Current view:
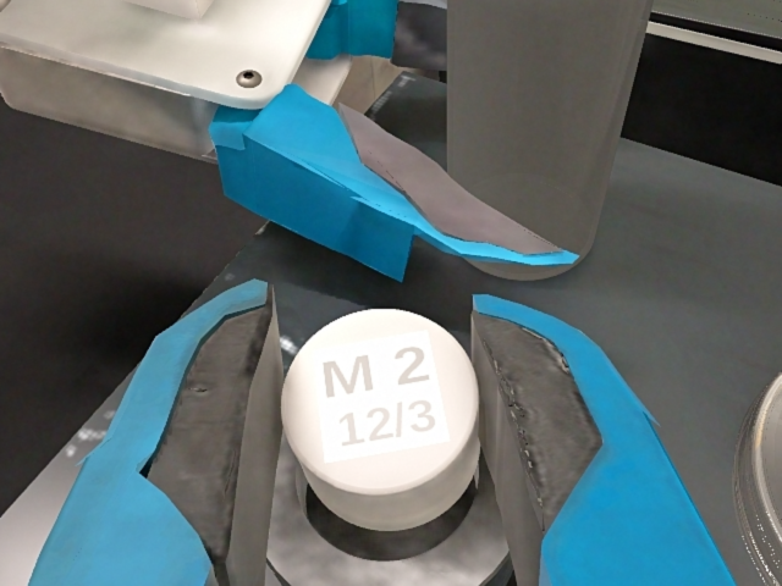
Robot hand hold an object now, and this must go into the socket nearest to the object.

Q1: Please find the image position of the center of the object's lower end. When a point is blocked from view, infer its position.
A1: (389, 438)

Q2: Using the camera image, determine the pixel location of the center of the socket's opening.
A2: (386, 467)

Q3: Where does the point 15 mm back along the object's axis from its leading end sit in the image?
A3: (383, 415)

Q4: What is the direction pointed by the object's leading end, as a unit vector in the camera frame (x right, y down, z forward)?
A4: [0.08, 0.50, 0.86]

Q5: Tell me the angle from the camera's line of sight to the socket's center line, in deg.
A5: 24

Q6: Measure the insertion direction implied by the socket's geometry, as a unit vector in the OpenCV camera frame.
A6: [0.06, 0.60, 0.80]

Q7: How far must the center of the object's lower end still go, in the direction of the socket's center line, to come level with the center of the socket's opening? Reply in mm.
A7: 10 mm

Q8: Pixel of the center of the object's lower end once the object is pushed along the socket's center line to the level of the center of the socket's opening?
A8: (392, 456)

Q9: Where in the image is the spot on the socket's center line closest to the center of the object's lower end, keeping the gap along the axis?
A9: (383, 449)

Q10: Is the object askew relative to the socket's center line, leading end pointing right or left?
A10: Right

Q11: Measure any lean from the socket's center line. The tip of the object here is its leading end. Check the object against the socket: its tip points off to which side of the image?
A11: Right

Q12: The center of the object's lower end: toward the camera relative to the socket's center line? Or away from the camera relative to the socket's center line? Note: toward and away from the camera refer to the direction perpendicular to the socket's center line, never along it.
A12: Away

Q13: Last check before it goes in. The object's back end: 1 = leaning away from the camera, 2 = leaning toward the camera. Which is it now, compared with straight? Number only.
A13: 2

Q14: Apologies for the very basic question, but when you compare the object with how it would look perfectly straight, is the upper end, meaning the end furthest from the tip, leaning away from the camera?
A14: No
